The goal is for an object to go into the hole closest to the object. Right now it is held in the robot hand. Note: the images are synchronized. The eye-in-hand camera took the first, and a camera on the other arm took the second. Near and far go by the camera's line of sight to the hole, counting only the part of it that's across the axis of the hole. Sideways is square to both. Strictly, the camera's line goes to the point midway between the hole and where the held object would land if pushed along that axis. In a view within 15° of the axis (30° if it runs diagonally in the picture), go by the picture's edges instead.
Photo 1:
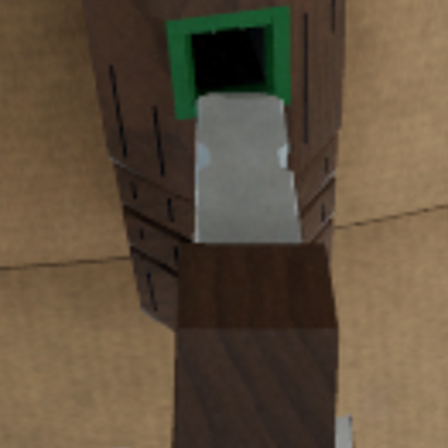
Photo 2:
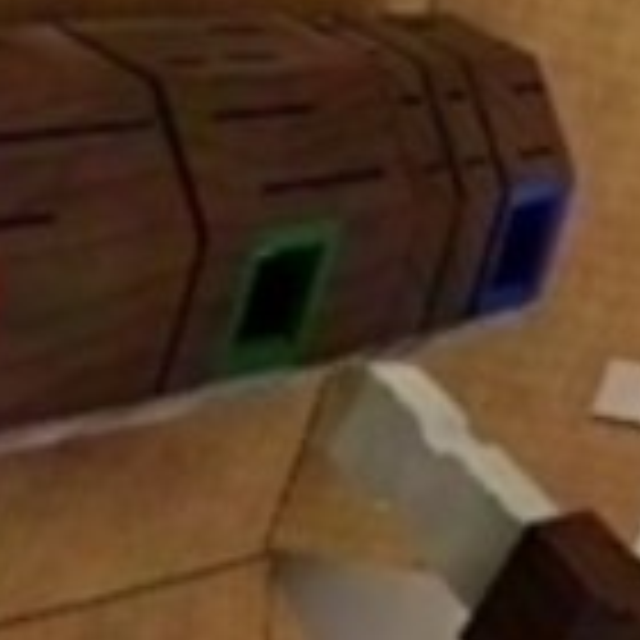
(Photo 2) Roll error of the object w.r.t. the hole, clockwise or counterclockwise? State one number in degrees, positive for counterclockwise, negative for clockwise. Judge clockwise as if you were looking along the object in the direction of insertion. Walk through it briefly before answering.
Across its leading end, its midline runs from [336, 427] to [373, 357]
Matched to the hole, that would run from [338, 427] to [371, 357]
So it's rolled about 6° clockwise
Answer: -6

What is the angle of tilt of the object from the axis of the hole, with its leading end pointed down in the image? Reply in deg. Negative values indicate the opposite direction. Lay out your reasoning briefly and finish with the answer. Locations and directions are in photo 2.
Leading end at [355, 392]
30 mm back along its center line: [504, 549]
If it were straight, that would be at [518, 520]
The difference has a component of 31.7 px down in the image
At about 9.05 px/mm, that's 31.7 / 9.05 = 3.5 mm
Its rear end leans asin(3.5 / 30) = 7° that way, so its leading end points up in the image
Answer: -7

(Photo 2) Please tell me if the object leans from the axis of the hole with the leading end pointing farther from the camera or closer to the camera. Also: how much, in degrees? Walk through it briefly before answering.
If it were straight, the object would be seen about 62° from end-on
It's seen about 65° from end-on
Its rear end leans 65 - 62 = 3° farther from the camera, so its leading end points closer to the camera
Answer: closer, 3°

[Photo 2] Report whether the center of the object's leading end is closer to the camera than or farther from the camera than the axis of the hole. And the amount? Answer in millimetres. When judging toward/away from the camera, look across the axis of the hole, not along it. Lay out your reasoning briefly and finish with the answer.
Photo 2: leading end at [355, 392], hole at [278, 301]
Photo 1: leading end at [237, 115], hole at [231, 64]
Let g be the gap along the axis, d the offset away from photo 2's camera, and s the offset downward in photo 2
s ≈ 3.6 mm
In photo 2 it looks 15.1 mm out along the axis: 0.85 g + 0.53 d = 15.1
In photo 1 it looks -1.3 mm across the axis (right is positive): -0.57 d - 0.82 s = -1.3
Solving: g = 19.6 mm, d = -2.9 mm
Answer: closer, 2.9 mm
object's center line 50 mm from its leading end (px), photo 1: [252, 409]
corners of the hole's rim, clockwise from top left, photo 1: [187, 36], [270, 25], [271, 91], [193, 102]
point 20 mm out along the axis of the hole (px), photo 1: [251, 136]
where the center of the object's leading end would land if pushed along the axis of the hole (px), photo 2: [255, 319]
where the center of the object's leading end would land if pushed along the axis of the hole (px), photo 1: [217, 46]
